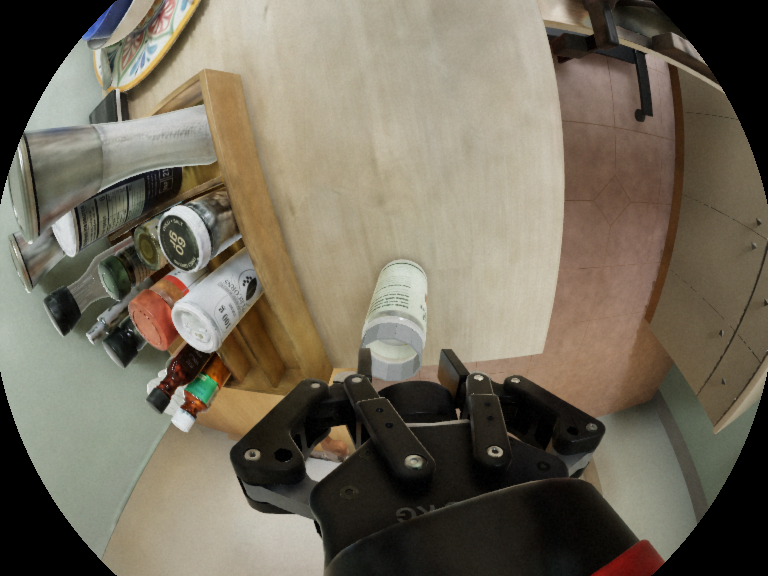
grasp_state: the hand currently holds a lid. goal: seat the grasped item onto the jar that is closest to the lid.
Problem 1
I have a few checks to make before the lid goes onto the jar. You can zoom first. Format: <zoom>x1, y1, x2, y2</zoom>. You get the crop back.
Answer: <zoom>320, 270, 520, 470</zoom>
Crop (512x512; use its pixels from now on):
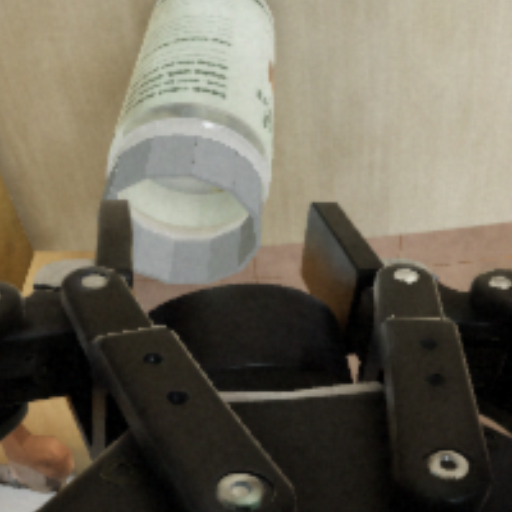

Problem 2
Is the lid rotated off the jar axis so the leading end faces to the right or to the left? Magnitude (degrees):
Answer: 10° left

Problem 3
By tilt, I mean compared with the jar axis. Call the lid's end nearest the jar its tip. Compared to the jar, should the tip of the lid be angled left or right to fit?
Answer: Right.

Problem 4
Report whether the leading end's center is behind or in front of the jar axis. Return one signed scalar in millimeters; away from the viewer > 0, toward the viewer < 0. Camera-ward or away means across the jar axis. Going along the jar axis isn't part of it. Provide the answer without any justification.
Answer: -2.4

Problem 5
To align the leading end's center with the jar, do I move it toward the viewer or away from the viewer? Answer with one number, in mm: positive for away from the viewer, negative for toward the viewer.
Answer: +2.4

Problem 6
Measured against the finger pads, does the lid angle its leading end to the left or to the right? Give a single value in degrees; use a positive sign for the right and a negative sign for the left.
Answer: 0

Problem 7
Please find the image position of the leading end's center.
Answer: x=230, y=351

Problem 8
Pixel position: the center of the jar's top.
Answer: x=179, y=233

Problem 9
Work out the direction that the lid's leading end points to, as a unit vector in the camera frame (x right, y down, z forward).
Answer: [-0.05, -0.51, 0.86]

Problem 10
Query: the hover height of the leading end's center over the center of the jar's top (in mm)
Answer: 36.4

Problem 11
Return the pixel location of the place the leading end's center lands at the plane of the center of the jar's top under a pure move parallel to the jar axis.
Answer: x=238, y=233
